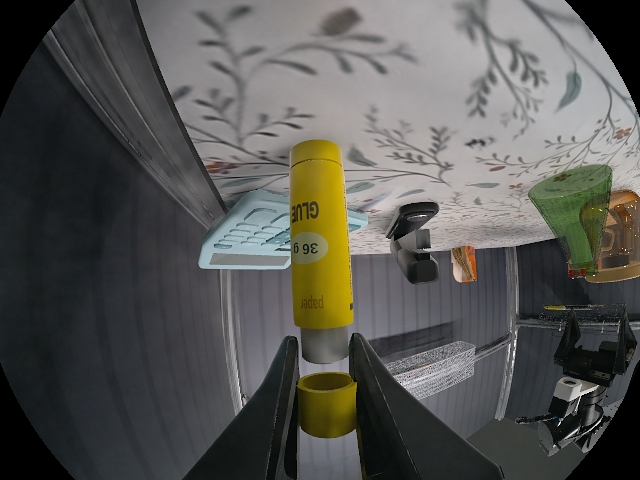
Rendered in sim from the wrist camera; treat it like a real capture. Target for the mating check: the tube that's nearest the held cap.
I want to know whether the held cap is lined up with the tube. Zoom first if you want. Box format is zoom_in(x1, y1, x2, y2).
zoom_in(260, 310, 380, 430)
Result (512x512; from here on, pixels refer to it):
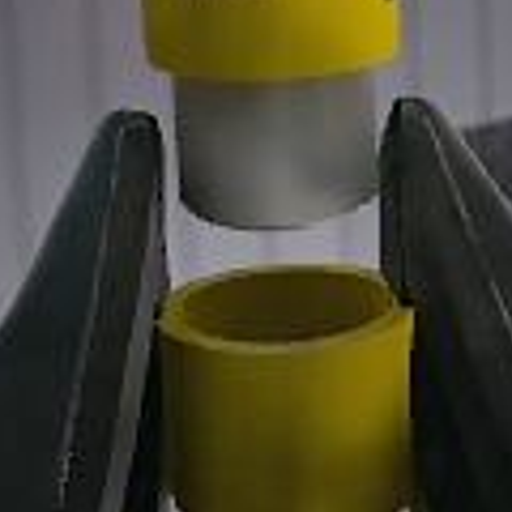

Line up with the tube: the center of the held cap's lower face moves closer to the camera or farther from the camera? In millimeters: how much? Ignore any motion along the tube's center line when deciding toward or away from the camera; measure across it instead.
Farther, 3.0 mm

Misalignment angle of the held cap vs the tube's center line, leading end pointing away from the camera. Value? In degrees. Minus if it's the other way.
+4

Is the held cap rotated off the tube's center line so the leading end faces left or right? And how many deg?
Left, 1 deg
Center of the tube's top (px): (279, 200)
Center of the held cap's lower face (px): (284, 303)
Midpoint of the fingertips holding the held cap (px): (275, 157)
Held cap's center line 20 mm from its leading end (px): (295, 470)
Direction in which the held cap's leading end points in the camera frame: [-0.06, -0.97, 0.23]
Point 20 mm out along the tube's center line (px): (287, 371)
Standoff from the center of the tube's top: 10.2 mm
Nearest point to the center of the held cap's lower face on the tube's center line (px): (283, 291)
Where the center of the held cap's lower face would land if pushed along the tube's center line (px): (280, 210)
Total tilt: 5 deg
